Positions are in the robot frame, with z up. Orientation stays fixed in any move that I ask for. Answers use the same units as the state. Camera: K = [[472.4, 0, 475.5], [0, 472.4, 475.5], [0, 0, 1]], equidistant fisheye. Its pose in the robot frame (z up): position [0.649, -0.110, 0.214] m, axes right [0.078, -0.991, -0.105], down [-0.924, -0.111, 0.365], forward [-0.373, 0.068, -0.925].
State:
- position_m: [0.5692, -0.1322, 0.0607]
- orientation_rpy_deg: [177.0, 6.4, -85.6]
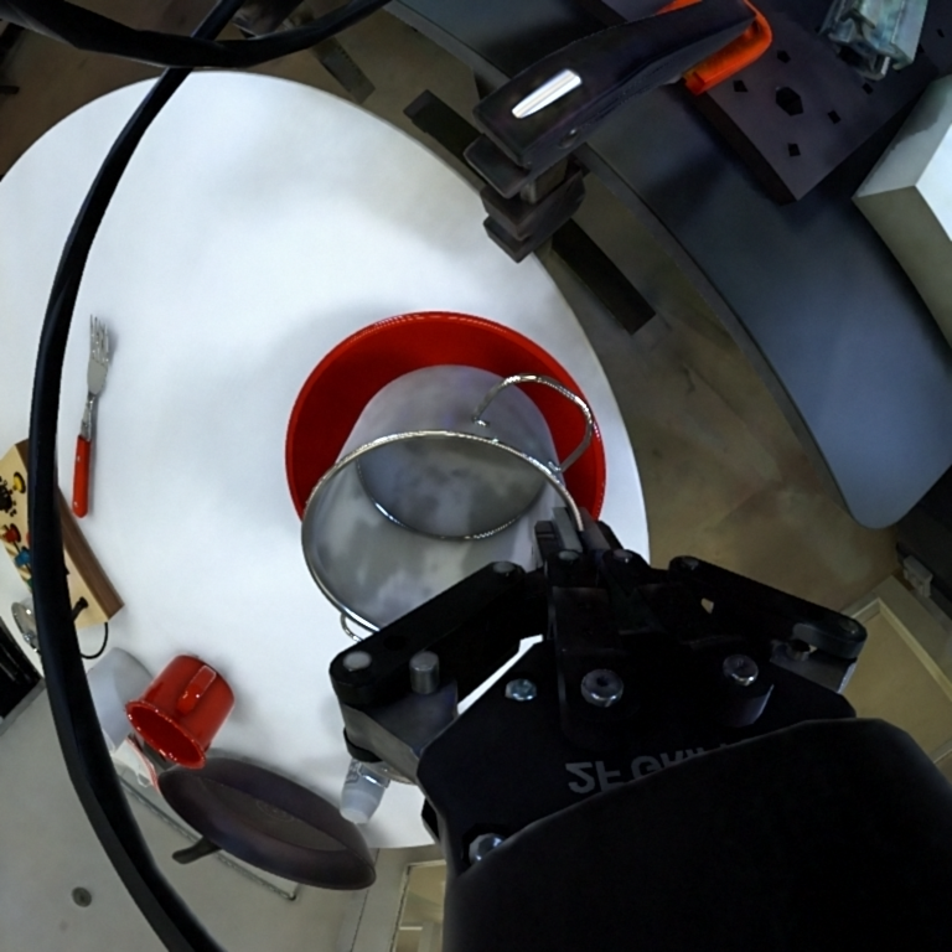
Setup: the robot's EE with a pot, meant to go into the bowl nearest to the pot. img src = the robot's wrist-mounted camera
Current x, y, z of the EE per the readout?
[0.5692, -0.1322, 0.0607]
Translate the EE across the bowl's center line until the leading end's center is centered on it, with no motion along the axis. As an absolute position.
[0.5527, -0.1238, 0.0607]
